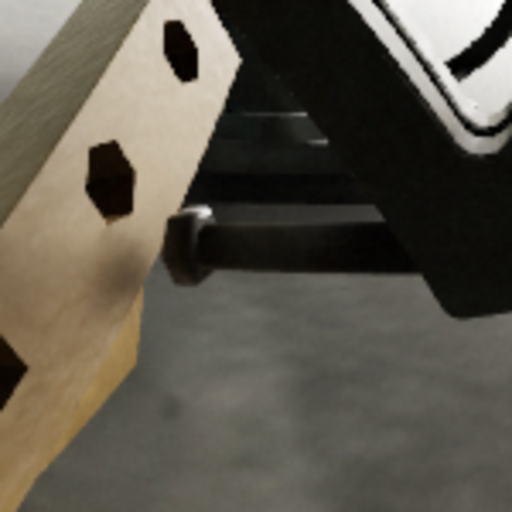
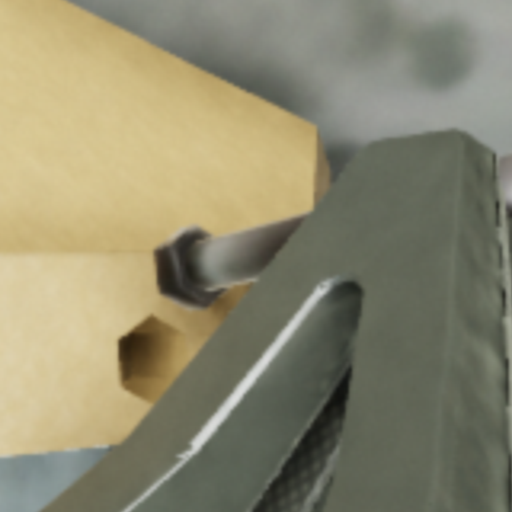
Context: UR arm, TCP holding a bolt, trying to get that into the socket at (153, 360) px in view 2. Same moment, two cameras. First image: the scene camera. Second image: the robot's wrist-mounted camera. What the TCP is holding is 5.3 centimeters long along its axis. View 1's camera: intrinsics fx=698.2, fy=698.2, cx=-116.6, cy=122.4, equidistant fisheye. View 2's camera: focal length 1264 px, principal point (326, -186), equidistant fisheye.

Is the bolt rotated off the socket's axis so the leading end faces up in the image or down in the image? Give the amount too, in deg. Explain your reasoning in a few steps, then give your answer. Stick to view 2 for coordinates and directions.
Leading end at (181, 270)
10 mm back along its center line: (239, 257)
If it were straight, that would be at (237, 268)
The difference has a component of 11.0 px up in the image
At about 9.48 px/mm, that's 11.0 / 9.48 = 1.2 mm
Its back end leans asin(1.2 / 10) = 7° that way, so its leading end points down in the image
Answer: down, 7°
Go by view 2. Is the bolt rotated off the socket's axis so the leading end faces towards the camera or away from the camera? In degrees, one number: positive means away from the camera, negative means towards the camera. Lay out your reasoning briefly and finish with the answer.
If it were straight, the bolt would be seen about 35° from end-on
It's seen about 38° from end-on
Its back end leans 38 - 35 = 3° away from the camera, so its leading end points towards the camera
Answer: -3
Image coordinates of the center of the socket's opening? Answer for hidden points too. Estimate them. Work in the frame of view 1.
(111, 181)
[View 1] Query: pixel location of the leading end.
(176, 245)
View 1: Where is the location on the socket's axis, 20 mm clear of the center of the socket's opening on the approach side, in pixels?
(264, 151)
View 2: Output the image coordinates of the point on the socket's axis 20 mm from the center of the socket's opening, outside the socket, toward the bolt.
(268, 365)
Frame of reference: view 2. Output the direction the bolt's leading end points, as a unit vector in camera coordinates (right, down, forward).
[-0.69, 0.40, 0.61]
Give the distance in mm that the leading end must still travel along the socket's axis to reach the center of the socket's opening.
4.4 mm
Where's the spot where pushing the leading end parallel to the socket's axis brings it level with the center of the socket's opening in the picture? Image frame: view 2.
(158, 271)
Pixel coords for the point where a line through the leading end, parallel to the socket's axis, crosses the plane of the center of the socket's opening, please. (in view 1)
(146, 248)
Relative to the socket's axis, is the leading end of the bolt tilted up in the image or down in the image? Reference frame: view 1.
up
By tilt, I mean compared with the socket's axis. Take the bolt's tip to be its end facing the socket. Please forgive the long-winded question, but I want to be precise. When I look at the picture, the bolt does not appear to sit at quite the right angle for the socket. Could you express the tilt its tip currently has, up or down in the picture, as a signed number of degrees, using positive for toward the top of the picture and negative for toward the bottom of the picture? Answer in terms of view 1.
+7°
